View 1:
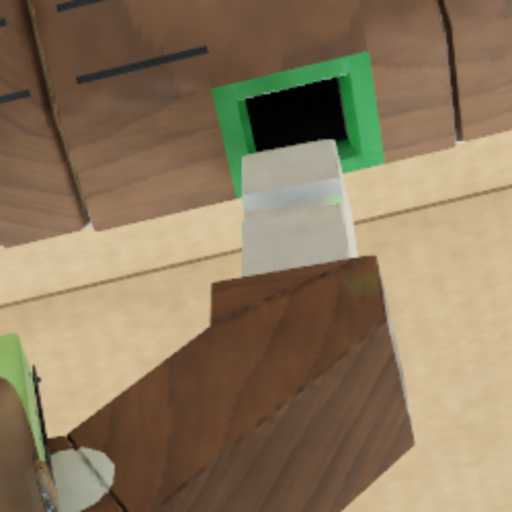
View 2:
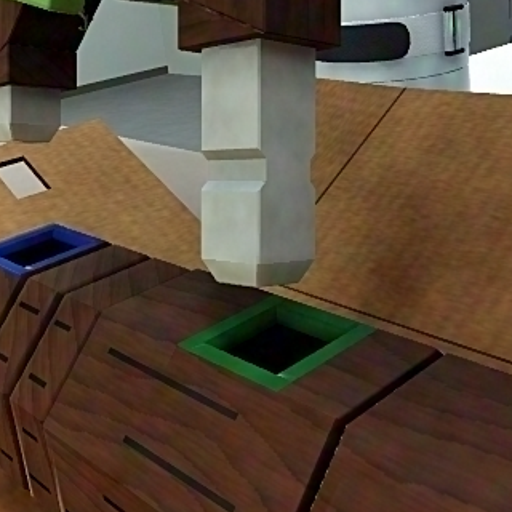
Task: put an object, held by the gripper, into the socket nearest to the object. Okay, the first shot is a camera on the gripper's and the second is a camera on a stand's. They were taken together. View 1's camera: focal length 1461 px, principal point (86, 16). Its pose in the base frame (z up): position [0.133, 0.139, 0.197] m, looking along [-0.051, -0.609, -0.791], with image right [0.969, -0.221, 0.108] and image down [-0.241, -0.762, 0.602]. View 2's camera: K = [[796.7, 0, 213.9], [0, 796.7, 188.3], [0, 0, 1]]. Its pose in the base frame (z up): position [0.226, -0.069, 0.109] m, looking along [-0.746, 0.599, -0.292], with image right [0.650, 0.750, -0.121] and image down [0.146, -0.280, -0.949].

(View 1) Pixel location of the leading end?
(296, 174)

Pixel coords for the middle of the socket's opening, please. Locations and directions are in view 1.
(300, 127)

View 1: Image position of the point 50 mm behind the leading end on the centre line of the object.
(314, 423)

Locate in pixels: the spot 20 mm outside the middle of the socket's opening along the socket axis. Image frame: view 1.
(336, 234)

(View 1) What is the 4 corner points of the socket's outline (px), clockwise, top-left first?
(241, 102), (345, 76), (357, 152), (257, 176)

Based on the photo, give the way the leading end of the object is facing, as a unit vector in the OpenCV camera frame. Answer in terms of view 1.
[0.10, -0.39, 0.91]

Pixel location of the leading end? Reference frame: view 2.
(258, 282)

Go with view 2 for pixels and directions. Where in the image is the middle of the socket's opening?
(276, 336)

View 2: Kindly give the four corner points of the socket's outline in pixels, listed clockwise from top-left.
(208, 342), (276, 306), (344, 331), (276, 372)

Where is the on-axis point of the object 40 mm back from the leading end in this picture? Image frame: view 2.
(258, 7)

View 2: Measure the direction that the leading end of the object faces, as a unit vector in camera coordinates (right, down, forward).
[0.00, 1.00, 0.01]

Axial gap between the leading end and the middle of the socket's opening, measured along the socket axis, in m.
0.008 m

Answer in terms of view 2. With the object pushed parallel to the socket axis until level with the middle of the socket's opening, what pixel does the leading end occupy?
(263, 332)

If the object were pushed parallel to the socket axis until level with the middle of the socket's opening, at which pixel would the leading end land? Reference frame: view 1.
(282, 133)

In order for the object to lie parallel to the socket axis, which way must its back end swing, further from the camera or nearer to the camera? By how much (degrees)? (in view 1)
Further, 17 degrees

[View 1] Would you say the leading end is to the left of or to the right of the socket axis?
Left

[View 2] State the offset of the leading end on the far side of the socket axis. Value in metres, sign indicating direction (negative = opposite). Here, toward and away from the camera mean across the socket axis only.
0.002

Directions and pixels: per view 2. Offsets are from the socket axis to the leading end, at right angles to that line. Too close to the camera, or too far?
Too far.

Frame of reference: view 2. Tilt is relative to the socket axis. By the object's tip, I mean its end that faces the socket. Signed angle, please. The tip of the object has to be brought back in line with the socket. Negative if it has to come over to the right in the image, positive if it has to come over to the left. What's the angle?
-7°

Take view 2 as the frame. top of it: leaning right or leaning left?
right
